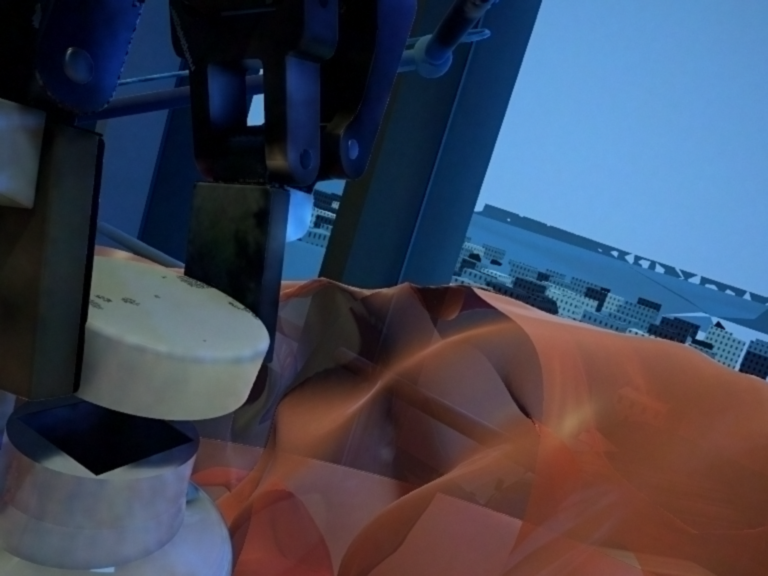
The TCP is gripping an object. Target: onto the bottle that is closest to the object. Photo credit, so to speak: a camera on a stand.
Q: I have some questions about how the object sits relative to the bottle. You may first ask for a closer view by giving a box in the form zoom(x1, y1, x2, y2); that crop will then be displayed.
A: zoom(0, 180, 380, 560)
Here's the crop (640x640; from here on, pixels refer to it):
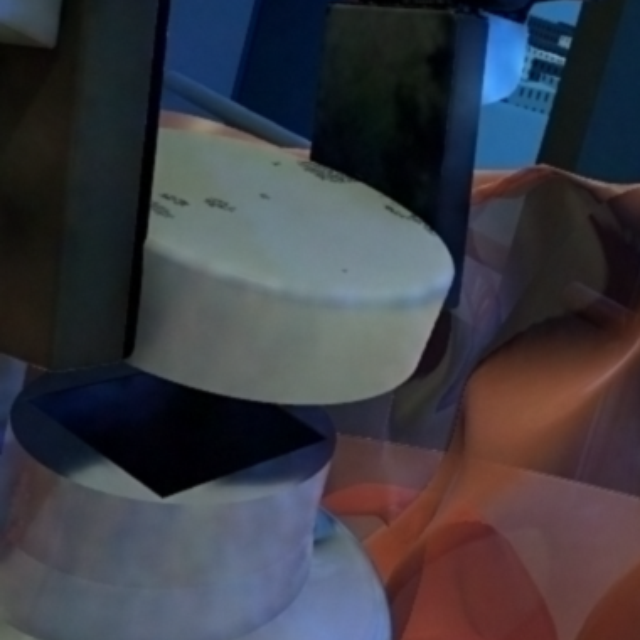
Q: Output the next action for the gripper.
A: Tilt the object's upper end 5.2° left and 3.5° farther from the camera, pivoting on its bottom. Move the object 0.0025 m left and 0.0031 m closer to the camera. Then push it straight on.
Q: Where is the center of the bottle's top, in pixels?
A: (185, 419)
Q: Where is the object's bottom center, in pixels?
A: (242, 299)
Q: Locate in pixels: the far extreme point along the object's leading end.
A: (258, 232)
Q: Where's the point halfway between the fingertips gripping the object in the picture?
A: (230, 326)
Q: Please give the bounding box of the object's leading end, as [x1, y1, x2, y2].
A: [28, 214, 420, 404]
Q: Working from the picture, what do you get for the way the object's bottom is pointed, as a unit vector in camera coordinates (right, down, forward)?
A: [-0.40, 0.90, 0.18]
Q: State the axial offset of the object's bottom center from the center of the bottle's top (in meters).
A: 0.0129 m
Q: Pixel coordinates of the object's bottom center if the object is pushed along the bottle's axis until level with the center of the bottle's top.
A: (213, 408)
